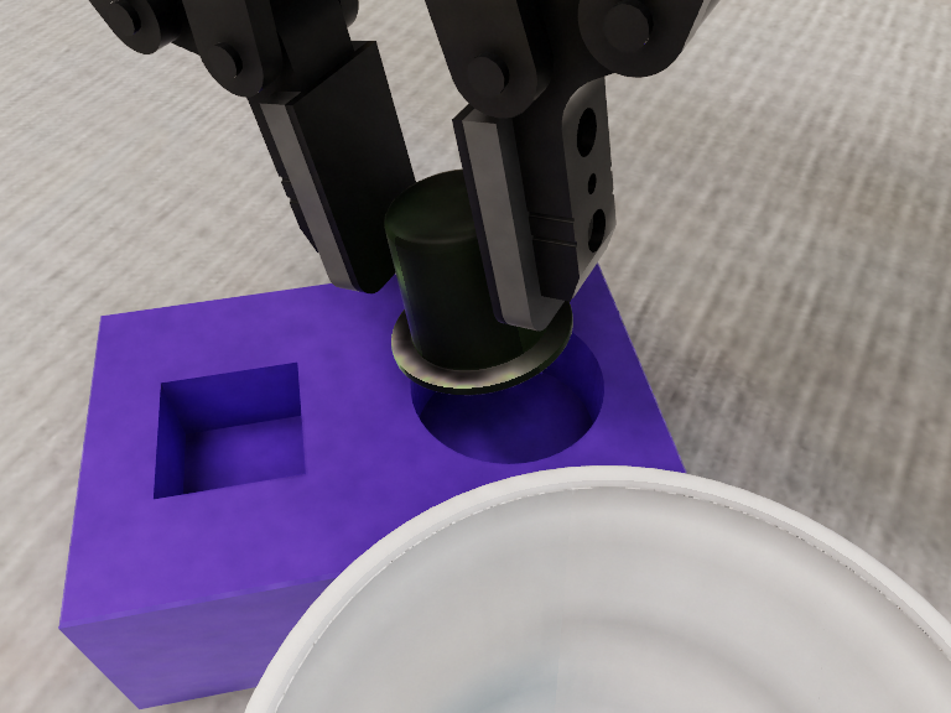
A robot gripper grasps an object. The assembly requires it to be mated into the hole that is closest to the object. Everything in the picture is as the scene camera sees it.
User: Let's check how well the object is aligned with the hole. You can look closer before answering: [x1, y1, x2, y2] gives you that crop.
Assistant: [280, 210, 680, 610]
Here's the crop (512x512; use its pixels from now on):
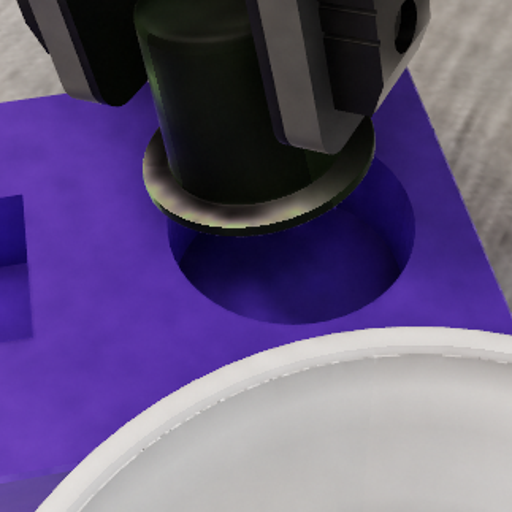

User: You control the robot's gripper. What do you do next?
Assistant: Swing the object's top 10° to the right and 8° nearer to the camera, pivoting on its leading end. Move the object 5 mm to the right and 6 mm nearer to the camera. Then slide it straight in.

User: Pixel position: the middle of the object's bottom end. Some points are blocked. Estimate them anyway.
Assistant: (258, 154)

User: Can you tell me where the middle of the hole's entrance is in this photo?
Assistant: (290, 219)

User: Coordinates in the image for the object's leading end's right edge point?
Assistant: (375, 140)

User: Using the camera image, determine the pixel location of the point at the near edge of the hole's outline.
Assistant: (290, 324)

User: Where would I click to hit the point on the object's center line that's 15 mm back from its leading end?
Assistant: (239, 72)

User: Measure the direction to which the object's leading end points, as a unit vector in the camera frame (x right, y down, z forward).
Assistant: [0.18, 0.73, 0.66]

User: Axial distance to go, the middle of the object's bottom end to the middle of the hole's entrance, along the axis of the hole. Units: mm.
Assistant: 8 mm

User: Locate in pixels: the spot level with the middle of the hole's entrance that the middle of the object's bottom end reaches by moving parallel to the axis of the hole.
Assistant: (259, 190)
